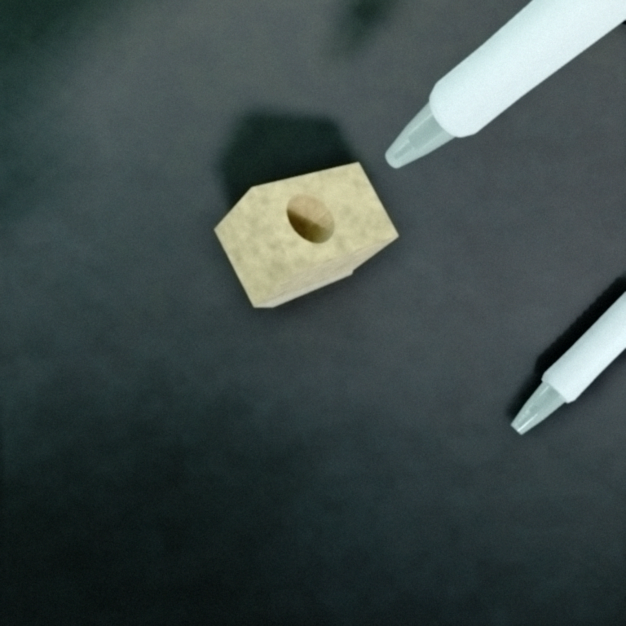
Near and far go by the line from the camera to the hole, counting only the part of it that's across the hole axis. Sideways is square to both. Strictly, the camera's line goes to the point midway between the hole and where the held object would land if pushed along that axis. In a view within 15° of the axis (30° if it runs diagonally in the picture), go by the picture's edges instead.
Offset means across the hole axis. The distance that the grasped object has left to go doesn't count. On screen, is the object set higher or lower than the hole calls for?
lower
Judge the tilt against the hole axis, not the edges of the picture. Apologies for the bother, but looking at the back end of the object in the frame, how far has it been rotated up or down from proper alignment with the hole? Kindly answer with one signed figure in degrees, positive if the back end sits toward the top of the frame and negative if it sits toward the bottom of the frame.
-2°
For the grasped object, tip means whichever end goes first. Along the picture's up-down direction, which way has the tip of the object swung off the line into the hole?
Upward
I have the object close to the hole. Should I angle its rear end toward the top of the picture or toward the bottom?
Top
